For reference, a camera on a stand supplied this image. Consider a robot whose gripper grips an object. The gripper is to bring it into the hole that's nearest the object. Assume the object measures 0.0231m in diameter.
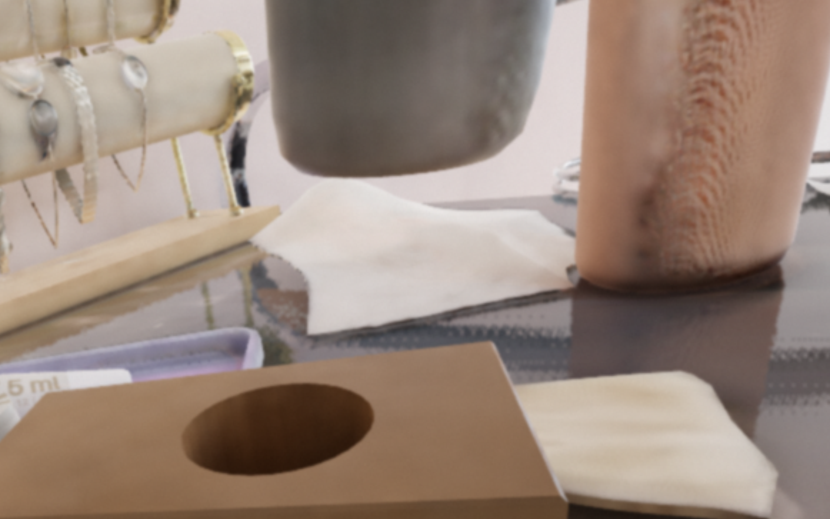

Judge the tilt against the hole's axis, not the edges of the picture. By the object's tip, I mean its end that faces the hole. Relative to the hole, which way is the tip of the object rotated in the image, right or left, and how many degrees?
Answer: Left, 6.6 degrees
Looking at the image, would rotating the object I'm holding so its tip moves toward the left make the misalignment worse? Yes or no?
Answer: Yes
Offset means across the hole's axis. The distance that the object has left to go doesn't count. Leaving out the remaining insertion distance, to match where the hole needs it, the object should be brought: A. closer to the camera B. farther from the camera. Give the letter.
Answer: B
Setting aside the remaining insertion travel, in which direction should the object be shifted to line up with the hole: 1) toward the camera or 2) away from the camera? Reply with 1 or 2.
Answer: 2
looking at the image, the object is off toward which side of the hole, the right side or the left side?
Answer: the right side
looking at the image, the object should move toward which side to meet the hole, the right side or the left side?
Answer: the left side
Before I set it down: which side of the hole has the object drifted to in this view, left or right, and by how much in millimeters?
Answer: Right, 15.5 millimeters
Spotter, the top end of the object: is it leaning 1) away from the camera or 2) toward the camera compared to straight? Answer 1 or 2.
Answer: 2
